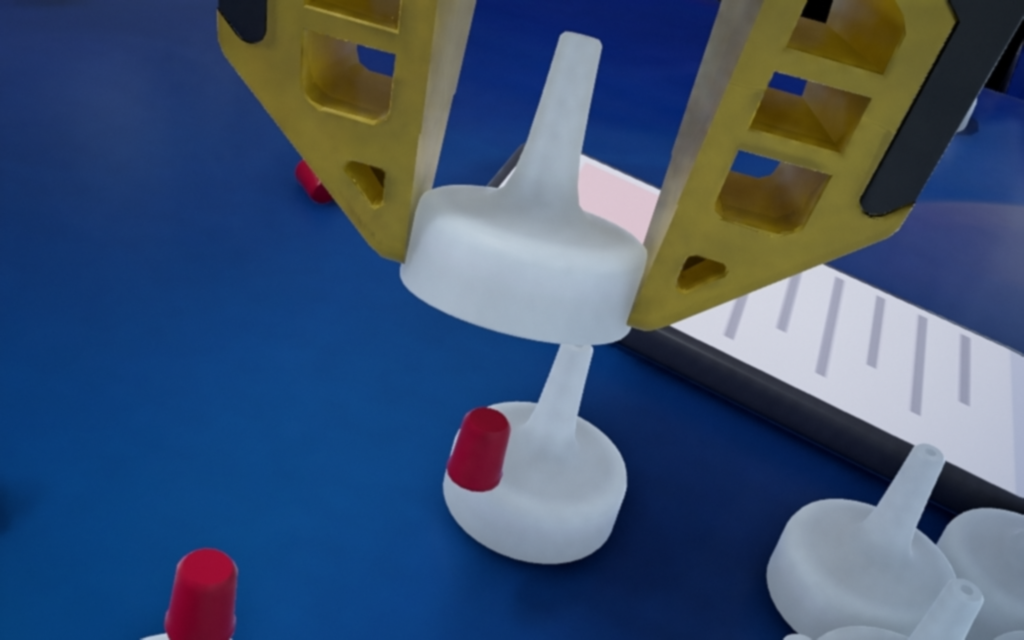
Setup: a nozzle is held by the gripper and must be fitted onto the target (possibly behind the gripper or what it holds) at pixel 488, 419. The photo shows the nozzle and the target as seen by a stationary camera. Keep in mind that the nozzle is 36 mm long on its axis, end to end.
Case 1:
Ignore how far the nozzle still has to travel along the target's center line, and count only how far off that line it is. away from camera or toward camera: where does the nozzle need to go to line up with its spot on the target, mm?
away from camera, 1.6 mm
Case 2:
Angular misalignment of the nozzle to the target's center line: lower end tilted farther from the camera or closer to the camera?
closer
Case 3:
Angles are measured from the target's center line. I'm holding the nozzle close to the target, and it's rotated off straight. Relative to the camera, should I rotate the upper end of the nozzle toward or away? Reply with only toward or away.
toward
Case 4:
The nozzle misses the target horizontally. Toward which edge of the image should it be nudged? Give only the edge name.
right
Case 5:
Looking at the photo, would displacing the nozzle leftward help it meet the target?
No
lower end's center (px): (515, 298)
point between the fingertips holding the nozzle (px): (518, 284)
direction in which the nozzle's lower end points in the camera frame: [-0.24, 0.92, 0.30]
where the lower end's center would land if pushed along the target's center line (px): (480, 424)
